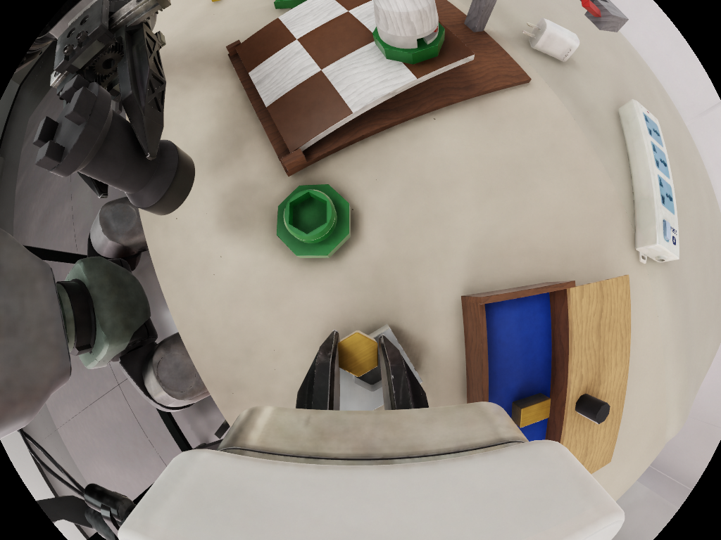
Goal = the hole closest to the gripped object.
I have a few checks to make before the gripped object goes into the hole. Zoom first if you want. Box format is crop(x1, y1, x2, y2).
crop(290, 290, 440, 440)
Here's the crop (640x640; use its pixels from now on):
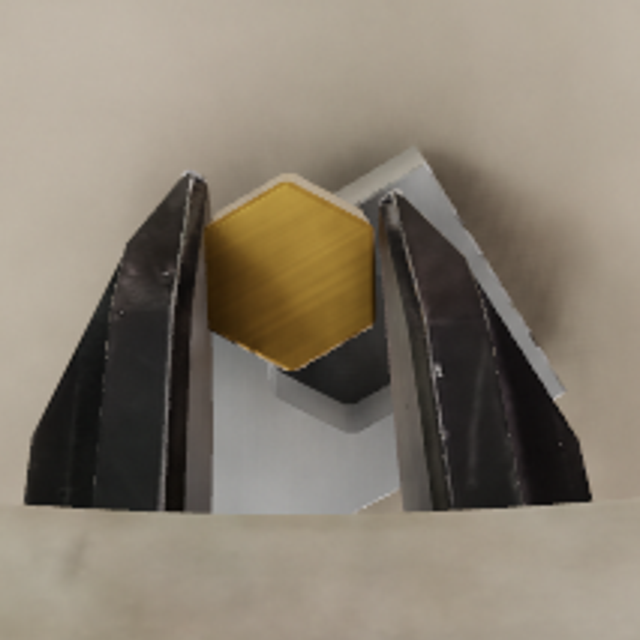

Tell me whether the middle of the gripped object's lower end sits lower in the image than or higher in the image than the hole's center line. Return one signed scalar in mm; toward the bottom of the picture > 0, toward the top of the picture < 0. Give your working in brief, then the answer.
Leading end at x=289, y=256, hole at x=350, y=349
Gap along the axis ≈ 3.4 mm
Pushed straight in, it lands at x=290, y=251
Its miss has a component of 98.5 px toward the top of the picture
Scale that way ≈ 7.05 px/mm
Offset = 98.5 / 7.05 = 14.0 mm
Final answer: -14.0

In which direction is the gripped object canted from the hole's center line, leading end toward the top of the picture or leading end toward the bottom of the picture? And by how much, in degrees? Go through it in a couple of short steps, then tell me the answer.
Leading end at x=289, y=256
20 mm back along its center line: x=288, y=277
If it were straight, that would be at x=286, y=294
The difference has a component of 16.8 px toward the top of the picture
At about 8.35 px/mm, that's 16.8 / 8.35 = 2.0 mm
Its back end leans asin(2.0 / 20) = 6° that way, so its leading end points toward the bottom of the picture
Final answer: Down, 6°
